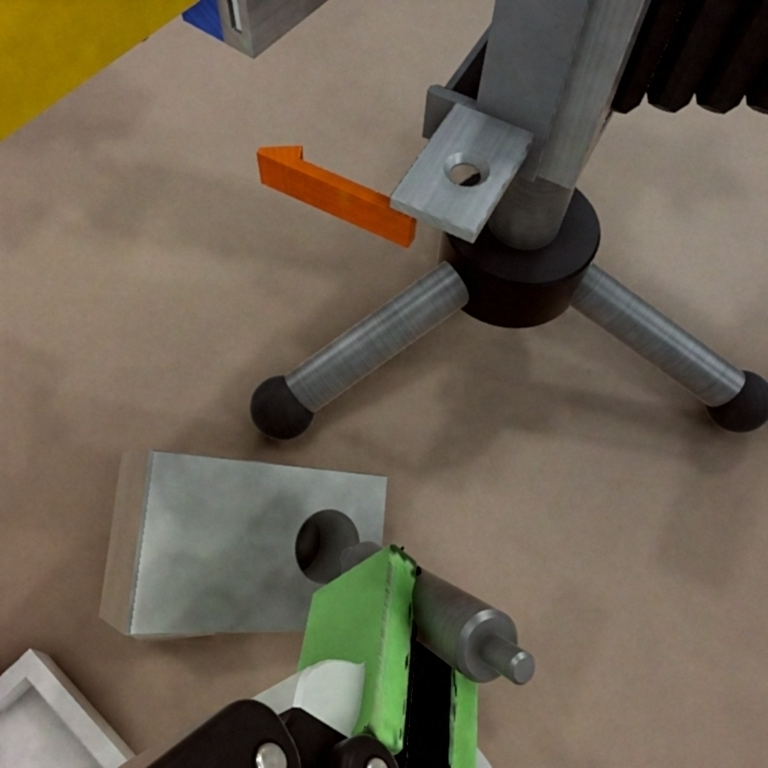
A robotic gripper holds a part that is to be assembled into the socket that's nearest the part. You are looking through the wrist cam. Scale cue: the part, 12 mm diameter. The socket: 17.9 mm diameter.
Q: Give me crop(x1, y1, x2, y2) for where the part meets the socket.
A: crop(250, 440, 510, 700)
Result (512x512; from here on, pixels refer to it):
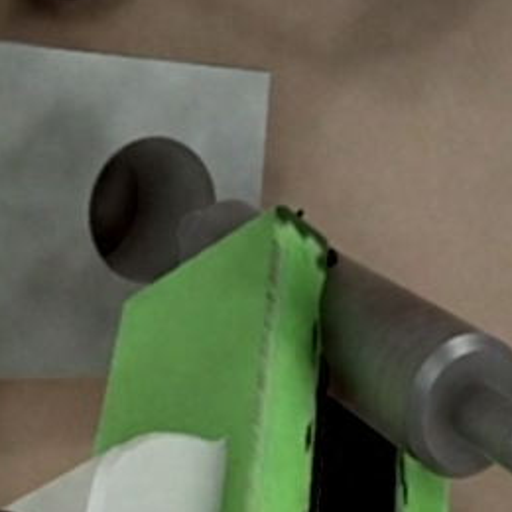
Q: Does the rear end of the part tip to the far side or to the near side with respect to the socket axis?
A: Near side
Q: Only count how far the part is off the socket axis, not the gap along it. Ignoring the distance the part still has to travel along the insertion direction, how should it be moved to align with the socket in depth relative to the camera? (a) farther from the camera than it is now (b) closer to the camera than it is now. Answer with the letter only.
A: b
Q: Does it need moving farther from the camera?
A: No.
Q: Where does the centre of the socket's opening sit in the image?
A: [154, 209]
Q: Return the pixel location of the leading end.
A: [195, 230]
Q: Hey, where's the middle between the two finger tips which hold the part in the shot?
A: [281, 323]
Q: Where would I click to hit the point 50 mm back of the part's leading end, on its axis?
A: [411, 369]
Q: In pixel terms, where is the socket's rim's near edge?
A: [89, 199]
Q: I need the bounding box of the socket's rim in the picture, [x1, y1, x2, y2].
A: [88, 136, 216, 284]
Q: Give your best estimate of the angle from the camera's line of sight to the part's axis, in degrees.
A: 26.9 degrees
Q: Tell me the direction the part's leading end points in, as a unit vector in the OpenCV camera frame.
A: [-0.42, -0.03, 0.90]
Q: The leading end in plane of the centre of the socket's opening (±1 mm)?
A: No
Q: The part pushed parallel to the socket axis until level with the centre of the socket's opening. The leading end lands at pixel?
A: [167, 225]
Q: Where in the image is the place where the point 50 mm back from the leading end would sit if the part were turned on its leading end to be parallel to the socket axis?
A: [471, 277]
